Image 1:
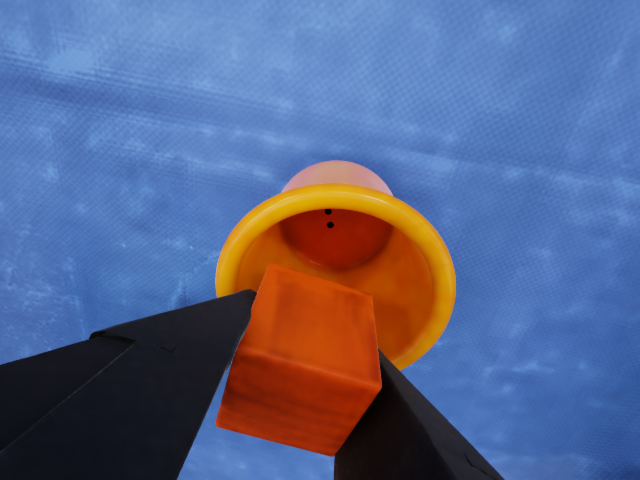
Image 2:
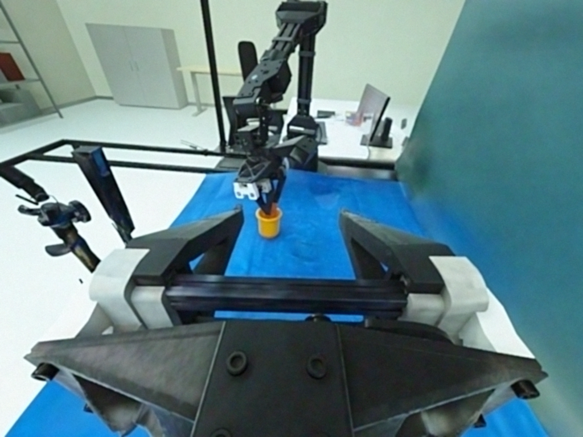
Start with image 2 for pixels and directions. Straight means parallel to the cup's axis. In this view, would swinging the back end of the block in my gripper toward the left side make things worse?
No

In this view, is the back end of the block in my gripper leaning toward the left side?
No

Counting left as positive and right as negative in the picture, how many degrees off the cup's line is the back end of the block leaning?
-4°

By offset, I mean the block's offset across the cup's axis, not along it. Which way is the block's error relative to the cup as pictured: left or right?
Right

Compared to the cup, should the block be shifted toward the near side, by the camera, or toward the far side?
Toward the far side, 7 mm.

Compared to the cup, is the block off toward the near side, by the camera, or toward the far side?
Toward the near side, 7 mm.

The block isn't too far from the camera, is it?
No, it isn't.
